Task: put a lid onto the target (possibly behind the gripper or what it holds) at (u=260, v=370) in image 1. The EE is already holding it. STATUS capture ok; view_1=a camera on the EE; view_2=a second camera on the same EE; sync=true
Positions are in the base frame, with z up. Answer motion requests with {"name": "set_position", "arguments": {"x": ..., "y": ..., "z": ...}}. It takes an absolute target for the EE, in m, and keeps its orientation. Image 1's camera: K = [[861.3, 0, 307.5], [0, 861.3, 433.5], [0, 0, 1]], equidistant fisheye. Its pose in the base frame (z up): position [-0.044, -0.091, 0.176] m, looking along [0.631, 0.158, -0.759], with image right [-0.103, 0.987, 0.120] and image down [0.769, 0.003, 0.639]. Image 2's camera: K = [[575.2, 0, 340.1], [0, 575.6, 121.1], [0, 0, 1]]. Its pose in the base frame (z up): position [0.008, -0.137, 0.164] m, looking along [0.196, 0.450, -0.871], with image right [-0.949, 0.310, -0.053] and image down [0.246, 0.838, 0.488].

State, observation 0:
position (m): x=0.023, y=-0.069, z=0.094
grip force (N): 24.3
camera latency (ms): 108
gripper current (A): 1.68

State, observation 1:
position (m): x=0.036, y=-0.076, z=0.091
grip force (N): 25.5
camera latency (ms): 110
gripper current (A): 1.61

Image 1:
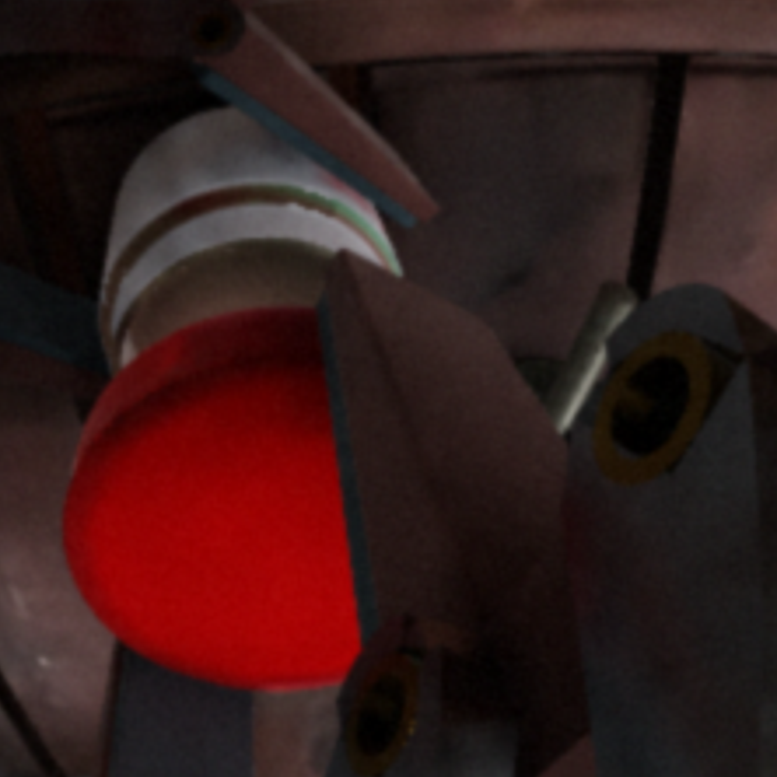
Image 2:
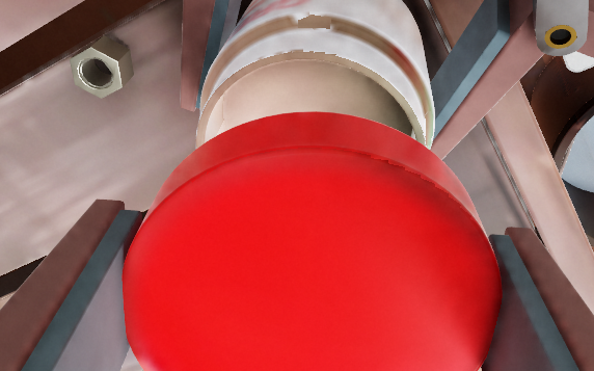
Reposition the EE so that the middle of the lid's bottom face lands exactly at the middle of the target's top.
{"name": "set_position", "arguments": {"x": 0.040, "y": -0.076, "z": 0.057}}
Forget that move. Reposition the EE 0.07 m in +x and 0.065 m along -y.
{"name": "set_position", "arguments": {"x": 0.106, "y": -0.141, "z": 0.091}}
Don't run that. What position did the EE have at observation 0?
x=0.023, y=-0.069, z=0.094
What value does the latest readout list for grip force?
25.5 N
